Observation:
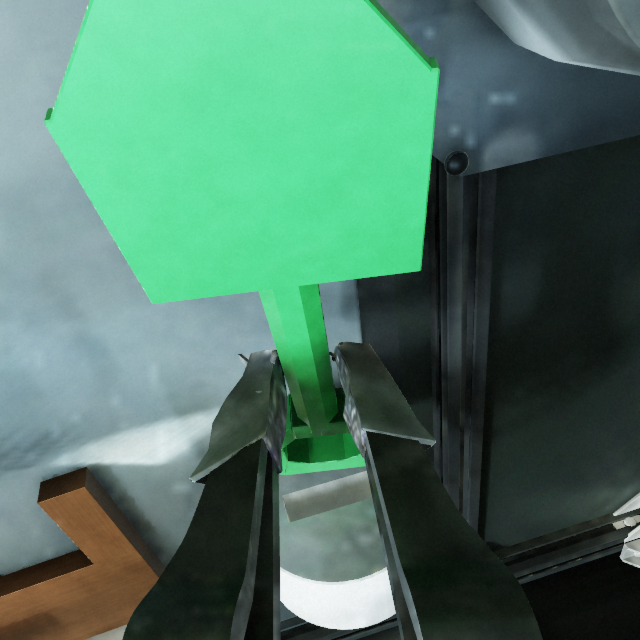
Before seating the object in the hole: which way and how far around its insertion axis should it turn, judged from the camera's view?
counterclockwise 11°

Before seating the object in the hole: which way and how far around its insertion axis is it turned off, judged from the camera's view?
clockwise 11°

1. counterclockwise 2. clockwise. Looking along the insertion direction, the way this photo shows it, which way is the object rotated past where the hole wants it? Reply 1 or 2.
2

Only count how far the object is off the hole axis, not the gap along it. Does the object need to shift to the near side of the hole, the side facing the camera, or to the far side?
far

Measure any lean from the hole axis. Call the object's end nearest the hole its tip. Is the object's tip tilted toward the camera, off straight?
No.
